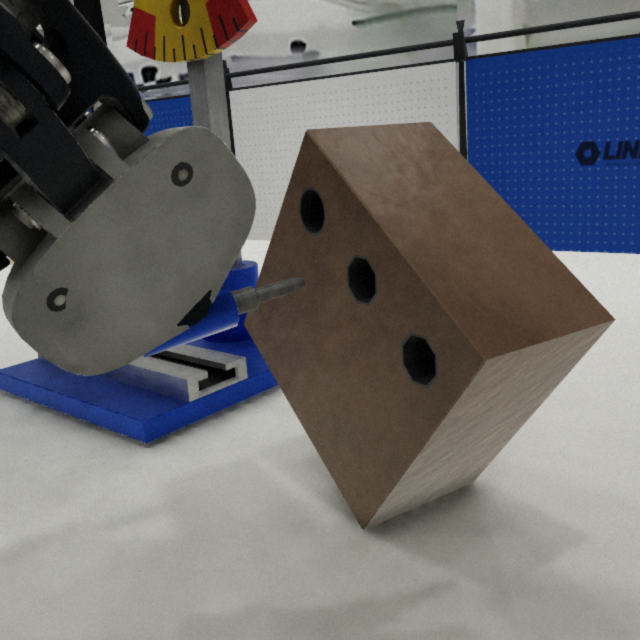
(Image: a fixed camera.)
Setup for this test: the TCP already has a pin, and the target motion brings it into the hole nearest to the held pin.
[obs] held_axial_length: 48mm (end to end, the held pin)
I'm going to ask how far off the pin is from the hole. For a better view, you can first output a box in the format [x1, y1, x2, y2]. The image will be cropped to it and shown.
[220, 170, 450, 400]
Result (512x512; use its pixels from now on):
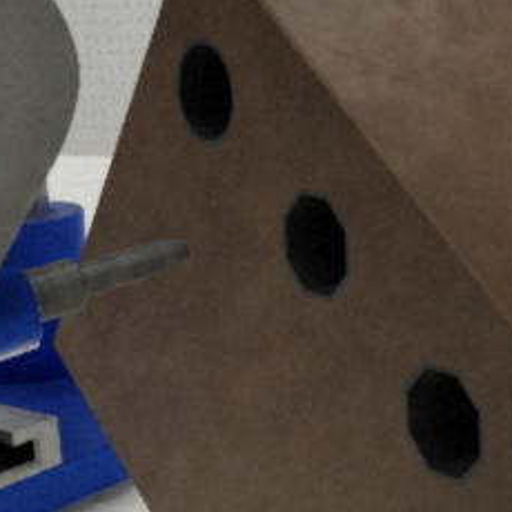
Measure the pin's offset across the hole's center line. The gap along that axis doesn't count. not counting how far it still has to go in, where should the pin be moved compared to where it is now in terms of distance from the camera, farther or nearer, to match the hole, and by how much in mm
nearer, 7.6 mm
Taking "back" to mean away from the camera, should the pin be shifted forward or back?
forward
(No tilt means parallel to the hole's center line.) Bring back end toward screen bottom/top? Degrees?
Toward screen top, 6°
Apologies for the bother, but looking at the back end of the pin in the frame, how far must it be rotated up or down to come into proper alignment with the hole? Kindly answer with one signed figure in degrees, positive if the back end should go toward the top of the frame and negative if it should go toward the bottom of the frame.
+6°
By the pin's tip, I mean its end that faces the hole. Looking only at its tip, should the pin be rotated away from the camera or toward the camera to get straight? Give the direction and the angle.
Away from the camera, 8°
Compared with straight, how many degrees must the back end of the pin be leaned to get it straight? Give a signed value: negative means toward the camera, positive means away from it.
-8°
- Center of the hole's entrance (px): [315, 245]
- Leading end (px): [184, 247]
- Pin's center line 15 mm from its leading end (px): [76, 283]
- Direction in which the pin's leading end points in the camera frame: [0.87, -0.31, 0.40]
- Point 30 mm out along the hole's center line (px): [107, 288]
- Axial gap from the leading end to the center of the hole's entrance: 14.3 mm
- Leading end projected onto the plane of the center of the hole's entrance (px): [277, 229]
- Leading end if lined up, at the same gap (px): [220, 265]
